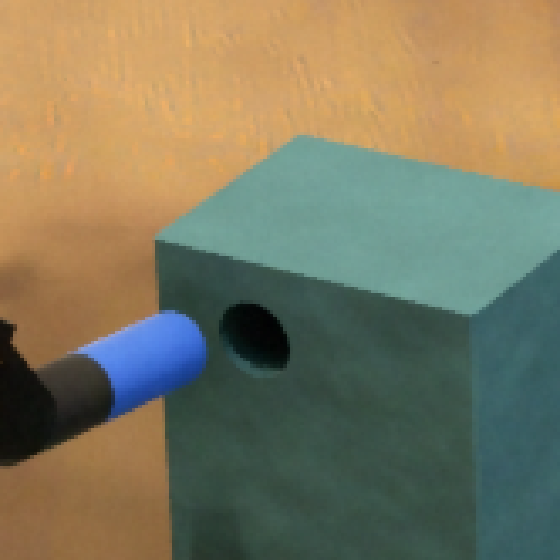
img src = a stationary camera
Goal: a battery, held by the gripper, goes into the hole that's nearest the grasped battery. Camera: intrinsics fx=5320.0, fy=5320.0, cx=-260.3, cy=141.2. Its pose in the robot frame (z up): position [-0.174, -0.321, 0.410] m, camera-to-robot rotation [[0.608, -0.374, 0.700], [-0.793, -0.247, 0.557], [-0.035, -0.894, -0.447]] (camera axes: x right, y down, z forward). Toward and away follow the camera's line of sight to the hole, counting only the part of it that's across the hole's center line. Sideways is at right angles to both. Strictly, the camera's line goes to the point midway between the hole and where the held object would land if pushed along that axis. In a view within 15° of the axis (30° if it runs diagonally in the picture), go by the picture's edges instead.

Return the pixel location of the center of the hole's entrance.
[254, 340]
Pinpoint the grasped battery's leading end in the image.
[180, 345]
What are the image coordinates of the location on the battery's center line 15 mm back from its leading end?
[119, 373]
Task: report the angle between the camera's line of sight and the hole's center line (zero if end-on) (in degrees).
42
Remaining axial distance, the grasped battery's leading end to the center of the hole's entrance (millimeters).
7.9 mm
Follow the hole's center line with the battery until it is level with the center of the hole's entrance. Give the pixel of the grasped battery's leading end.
[212, 322]
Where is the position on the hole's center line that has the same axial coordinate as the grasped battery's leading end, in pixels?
[222, 363]
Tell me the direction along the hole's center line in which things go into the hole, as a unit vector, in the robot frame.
[1.00, 0.00, 0.00]
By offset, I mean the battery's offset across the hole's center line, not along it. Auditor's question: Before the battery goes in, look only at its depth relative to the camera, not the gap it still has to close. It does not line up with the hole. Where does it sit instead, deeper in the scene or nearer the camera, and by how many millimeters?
Deeper in the scene, 4.3 mm
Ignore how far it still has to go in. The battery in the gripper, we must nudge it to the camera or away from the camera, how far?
To the camera, 4.3 mm.
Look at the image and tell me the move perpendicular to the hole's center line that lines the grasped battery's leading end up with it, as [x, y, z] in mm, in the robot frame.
[0.0, -6.9, -0.7]
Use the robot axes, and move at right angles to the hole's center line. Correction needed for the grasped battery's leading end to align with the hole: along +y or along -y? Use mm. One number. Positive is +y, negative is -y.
-6.9
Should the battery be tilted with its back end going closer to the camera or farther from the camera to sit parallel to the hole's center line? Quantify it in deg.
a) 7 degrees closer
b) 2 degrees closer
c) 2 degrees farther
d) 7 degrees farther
d
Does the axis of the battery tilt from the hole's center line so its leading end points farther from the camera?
Yes
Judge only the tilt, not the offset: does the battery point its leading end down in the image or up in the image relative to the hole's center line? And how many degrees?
7 degrees down
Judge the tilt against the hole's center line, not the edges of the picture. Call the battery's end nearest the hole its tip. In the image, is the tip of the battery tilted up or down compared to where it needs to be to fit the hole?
down
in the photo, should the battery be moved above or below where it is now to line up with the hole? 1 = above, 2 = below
2
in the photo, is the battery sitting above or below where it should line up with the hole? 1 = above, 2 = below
1
